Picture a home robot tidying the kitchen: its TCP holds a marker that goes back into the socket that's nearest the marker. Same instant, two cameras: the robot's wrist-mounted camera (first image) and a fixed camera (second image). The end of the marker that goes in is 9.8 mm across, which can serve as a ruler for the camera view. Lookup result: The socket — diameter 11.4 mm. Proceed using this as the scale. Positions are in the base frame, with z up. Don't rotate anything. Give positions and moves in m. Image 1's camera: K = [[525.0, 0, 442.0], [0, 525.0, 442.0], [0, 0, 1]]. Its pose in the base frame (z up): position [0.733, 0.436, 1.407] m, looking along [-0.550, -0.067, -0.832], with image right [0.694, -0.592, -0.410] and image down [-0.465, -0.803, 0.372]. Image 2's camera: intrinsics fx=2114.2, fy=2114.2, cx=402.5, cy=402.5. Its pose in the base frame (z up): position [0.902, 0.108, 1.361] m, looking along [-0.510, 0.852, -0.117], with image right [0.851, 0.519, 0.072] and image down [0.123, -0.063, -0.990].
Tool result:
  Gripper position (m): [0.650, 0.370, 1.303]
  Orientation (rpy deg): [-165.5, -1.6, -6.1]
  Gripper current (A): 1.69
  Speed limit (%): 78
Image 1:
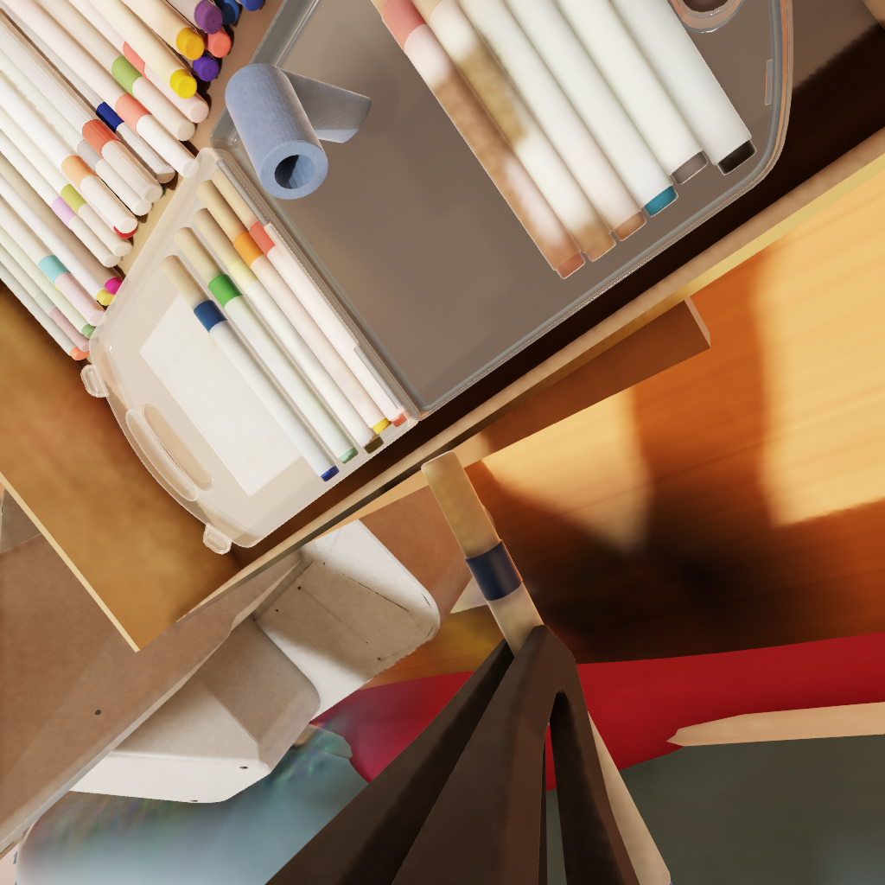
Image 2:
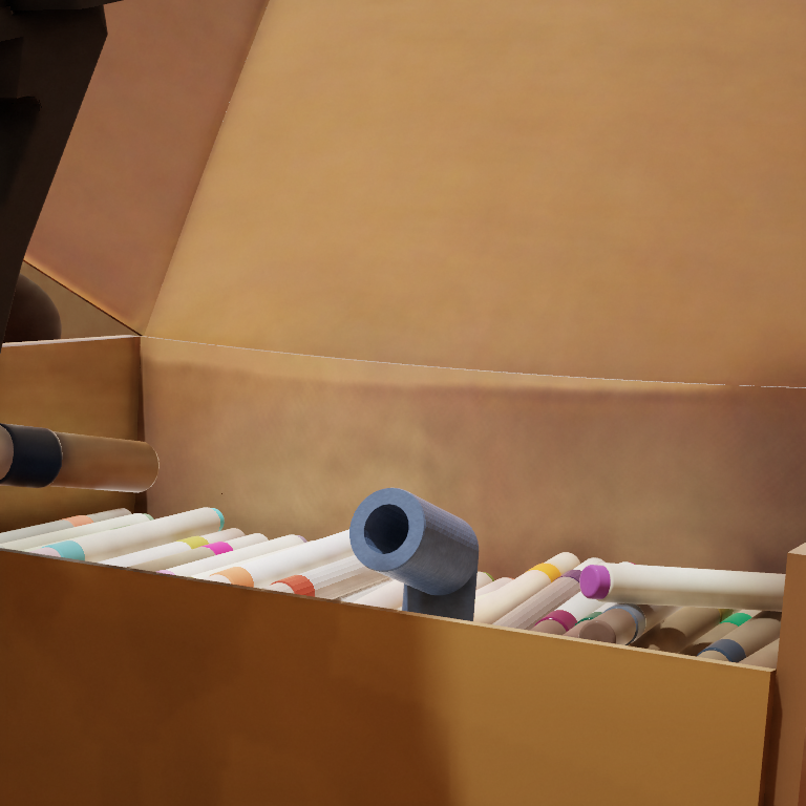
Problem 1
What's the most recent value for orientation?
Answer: [-165.5, -1.6, -6.1]
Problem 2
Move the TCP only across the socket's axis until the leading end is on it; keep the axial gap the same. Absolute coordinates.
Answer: [0.654, 0.373, 1.311]
